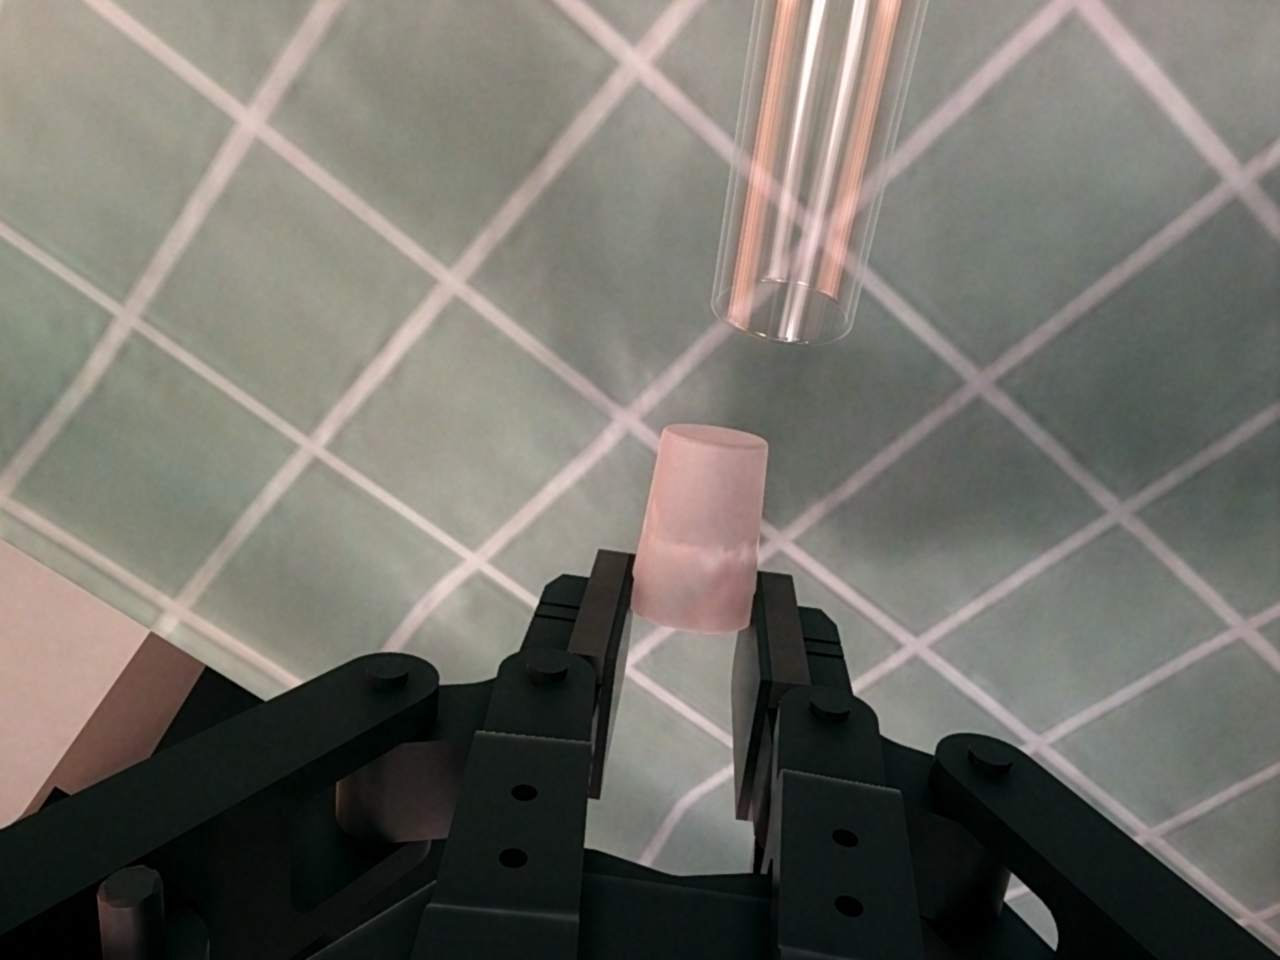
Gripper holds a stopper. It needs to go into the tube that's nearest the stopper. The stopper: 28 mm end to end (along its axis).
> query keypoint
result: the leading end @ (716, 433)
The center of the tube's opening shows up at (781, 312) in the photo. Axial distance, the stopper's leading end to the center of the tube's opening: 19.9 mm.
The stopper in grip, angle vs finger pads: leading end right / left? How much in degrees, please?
0 degrees

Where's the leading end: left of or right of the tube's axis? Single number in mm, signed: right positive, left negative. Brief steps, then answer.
Leading end at (716, 433), tube at (781, 312)
Gap along the axis ≈ 19.9 mm
Pushed straight in, it lands at (735, 313)
Its miss has a component of 45.1 px left
Scale that way ≈ 7.24 px/mm
Offset = 45.1 / 7.24 = 6.2 mm
Final answer: -6.2

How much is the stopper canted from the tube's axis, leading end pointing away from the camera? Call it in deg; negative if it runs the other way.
23

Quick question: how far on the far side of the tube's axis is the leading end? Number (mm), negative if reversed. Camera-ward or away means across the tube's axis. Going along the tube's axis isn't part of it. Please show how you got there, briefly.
Leading end at (716, 433), tube at (781, 312)
Gap along the axis ≈ 19.9 mm
Pushed straight in, it lands at (735, 313)
Its miss has a component of 8.0 px towards the camera
Scale that way ≈ 3.16 px/mm
Offset = 8.0 / 3.16 = 2.5 mm
Final answer: -2.5

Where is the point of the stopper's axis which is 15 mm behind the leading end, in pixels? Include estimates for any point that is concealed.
(701, 530)

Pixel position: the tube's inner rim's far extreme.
(785, 285)

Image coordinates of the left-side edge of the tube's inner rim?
(717, 302)

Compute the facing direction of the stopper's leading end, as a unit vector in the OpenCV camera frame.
[0.13, -0.97, -0.21]
